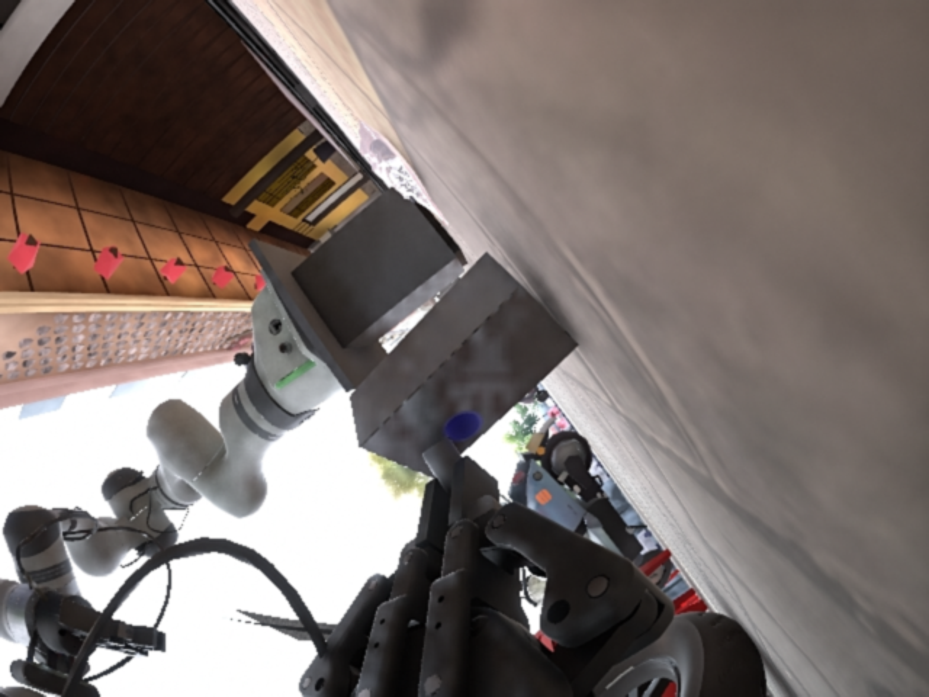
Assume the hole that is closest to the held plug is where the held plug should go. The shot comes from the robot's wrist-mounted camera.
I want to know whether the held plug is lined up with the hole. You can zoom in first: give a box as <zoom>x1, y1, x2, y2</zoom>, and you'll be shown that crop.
<zoom>370, 350, 540, 520</zoom>
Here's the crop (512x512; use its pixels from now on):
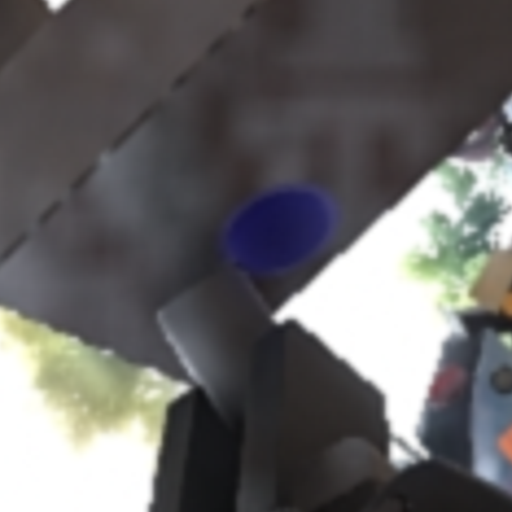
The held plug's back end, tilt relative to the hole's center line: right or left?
Right
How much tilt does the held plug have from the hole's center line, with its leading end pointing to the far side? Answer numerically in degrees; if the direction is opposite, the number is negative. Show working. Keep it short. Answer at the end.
If it were straight, the held plug would be seen about 49° from end-on
It's seen about 82° from end-on
Its back end leans 82 - 49 = 33° to the far side, so its leading end points to the near side
Answer: -33
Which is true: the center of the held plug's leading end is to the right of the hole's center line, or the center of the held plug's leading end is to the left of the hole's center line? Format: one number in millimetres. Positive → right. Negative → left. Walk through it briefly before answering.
Leading end at (194, 283), hole at (279, 231)
Gap along the axis ≈ 3.0 mm
Pushed straight in, it lands at (188, 268)
Its miss has a component of 97.8 px left
Scale that way ≈ 6.71 px/mm
Offset = 97.8 / 6.71 = 14.6 mm
Answer: -14.6
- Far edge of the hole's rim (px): (291, 264)
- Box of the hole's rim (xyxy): [226, 190, 330, 270]
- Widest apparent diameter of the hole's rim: 109 px
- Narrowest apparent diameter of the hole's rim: 72 px
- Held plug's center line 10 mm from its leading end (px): (230, 340)
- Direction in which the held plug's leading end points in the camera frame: [-0.54, -0.79, 0.28]
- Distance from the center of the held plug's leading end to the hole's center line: 14.6 mm
